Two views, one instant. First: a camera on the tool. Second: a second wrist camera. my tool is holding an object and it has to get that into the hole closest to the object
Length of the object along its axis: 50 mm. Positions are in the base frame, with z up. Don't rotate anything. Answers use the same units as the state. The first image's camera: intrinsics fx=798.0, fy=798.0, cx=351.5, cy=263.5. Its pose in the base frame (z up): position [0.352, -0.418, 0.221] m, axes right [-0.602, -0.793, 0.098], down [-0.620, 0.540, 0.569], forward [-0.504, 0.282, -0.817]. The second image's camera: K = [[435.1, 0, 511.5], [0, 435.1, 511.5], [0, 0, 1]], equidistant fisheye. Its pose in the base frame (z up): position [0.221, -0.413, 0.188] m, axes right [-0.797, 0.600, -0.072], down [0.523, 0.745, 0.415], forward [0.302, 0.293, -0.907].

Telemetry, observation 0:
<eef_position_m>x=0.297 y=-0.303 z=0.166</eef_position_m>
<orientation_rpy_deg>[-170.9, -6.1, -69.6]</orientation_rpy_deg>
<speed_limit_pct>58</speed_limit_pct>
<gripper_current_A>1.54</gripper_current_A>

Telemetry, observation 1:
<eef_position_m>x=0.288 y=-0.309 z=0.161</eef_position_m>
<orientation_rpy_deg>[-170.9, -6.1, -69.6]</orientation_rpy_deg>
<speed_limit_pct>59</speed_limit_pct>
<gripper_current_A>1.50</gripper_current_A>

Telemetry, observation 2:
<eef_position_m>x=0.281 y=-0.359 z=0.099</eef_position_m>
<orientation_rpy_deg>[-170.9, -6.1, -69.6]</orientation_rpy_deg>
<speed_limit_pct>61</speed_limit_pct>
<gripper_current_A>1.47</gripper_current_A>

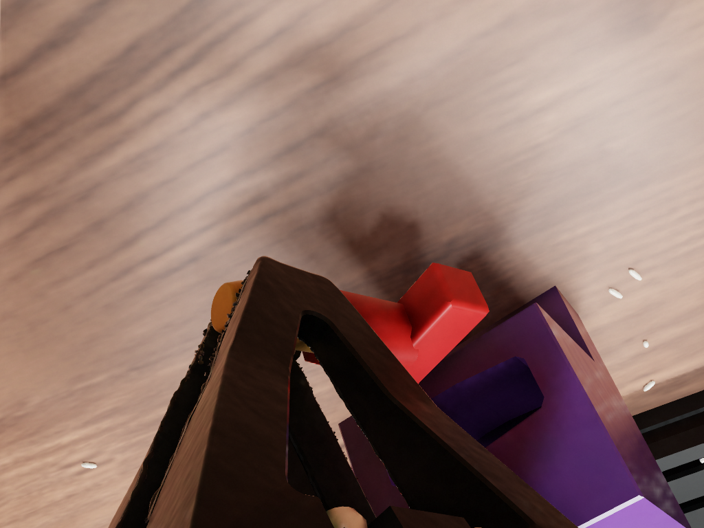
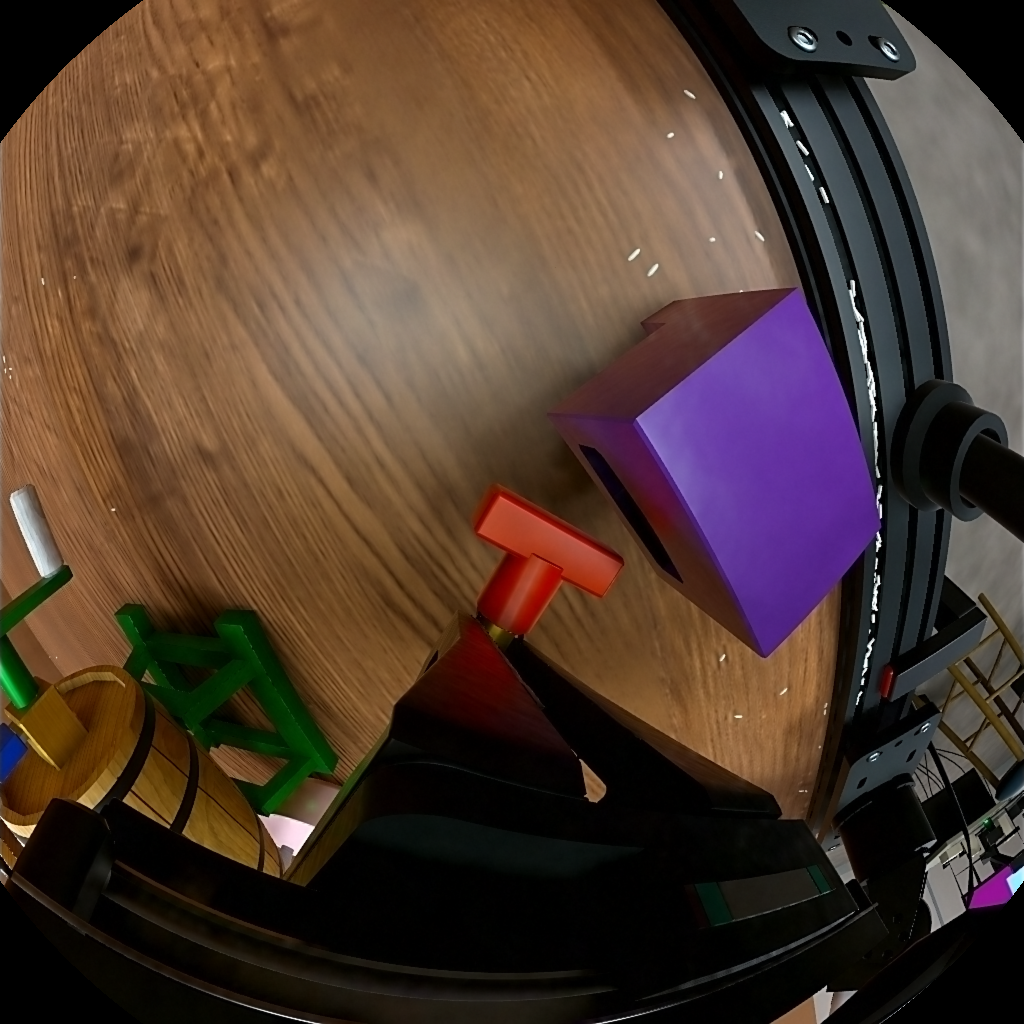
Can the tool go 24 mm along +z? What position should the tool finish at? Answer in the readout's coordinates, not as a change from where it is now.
x=0.281 y=-0.359 z=0.123
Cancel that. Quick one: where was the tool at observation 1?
x=0.288 y=-0.309 z=0.161
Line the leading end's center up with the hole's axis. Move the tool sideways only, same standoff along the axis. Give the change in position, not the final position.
x=-0.004 y=0.005 z=0.012
